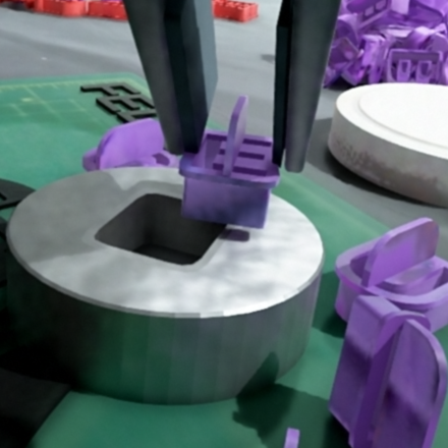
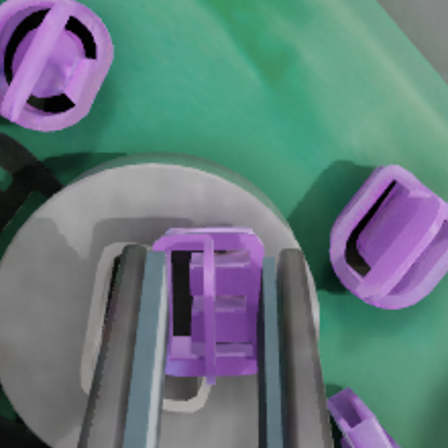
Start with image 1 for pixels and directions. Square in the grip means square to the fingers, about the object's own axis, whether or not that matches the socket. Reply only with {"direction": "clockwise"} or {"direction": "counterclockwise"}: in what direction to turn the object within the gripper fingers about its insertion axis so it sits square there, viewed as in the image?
{"direction": "clockwise"}

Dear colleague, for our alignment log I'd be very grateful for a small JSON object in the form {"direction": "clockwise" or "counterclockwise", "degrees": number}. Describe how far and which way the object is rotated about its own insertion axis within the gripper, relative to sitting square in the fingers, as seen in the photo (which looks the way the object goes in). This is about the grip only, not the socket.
{"direction": "counterclockwise", "degrees": 3}

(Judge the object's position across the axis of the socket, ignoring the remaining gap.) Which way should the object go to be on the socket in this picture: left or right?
left

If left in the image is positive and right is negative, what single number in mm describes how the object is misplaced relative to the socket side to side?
-13.3 mm

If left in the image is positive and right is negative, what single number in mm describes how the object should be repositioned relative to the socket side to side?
+13.3 mm

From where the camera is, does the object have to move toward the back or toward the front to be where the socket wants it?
front

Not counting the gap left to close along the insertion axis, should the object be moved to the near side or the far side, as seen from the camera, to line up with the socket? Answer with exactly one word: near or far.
near

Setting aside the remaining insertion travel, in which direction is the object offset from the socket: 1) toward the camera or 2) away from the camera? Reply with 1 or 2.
2

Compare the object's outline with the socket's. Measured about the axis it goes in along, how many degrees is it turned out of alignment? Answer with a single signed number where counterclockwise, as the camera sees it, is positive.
+11 degrees

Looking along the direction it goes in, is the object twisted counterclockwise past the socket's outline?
Yes.
